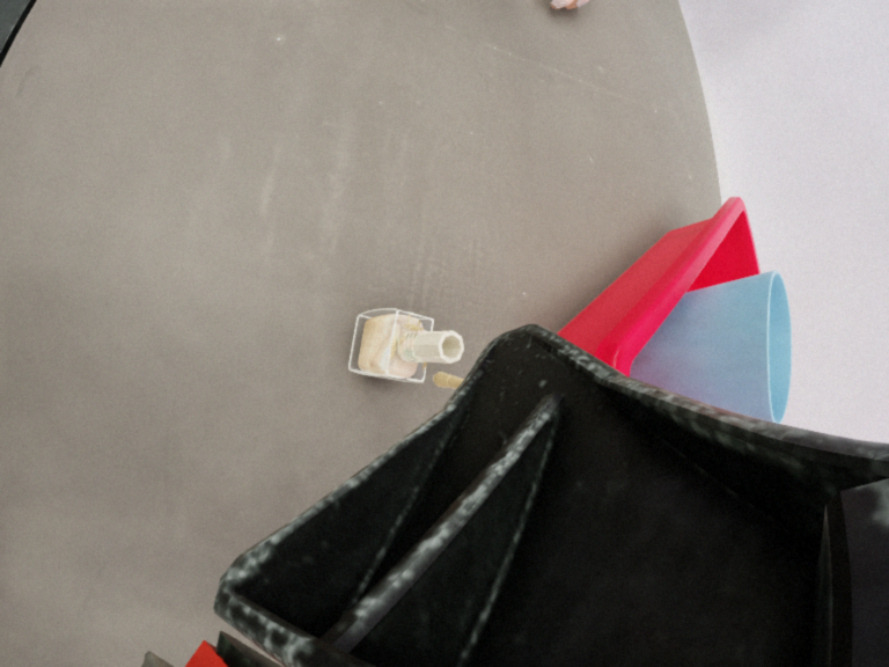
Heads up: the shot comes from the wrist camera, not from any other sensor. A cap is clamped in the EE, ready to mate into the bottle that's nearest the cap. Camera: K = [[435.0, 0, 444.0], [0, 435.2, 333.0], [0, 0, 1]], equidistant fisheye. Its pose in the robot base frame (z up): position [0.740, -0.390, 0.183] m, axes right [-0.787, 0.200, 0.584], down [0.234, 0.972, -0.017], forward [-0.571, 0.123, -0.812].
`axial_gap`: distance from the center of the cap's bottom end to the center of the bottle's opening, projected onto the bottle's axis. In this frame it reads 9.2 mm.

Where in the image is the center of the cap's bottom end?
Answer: (435, 378)

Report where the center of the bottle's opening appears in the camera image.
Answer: (451, 347)

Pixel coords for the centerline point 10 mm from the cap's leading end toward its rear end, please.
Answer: (452, 382)

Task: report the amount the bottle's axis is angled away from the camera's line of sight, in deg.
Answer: 37°

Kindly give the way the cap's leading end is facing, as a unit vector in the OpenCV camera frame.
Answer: [-0.51, -0.02, 0.86]

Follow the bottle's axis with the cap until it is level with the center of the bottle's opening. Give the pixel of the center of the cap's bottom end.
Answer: (419, 376)

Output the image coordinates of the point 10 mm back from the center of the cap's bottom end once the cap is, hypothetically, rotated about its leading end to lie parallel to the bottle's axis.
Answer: (454, 380)

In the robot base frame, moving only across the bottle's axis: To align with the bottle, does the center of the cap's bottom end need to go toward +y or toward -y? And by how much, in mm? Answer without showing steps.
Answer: -y, 5.9 mm

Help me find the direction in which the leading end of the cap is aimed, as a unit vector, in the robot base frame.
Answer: [-0.09, -0.02, -1.00]

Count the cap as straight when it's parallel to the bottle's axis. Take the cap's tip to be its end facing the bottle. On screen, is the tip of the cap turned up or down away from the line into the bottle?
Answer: up

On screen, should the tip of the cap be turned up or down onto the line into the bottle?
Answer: down

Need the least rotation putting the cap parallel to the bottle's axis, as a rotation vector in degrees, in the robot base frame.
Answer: [1, -5, 0]

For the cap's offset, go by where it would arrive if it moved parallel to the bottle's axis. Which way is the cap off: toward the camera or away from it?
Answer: Toward the camera, 12.3 mm.

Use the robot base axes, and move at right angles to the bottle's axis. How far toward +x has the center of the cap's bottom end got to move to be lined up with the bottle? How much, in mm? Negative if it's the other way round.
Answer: -14.9

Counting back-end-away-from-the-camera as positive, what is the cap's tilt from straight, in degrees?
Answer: -5 degrees

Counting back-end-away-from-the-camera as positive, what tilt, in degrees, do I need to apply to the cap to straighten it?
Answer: 5 degrees

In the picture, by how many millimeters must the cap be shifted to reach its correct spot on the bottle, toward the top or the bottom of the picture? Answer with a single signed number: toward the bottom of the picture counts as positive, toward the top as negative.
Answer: -10.3 mm

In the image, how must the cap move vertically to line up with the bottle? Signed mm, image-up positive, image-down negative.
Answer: +10.3 mm
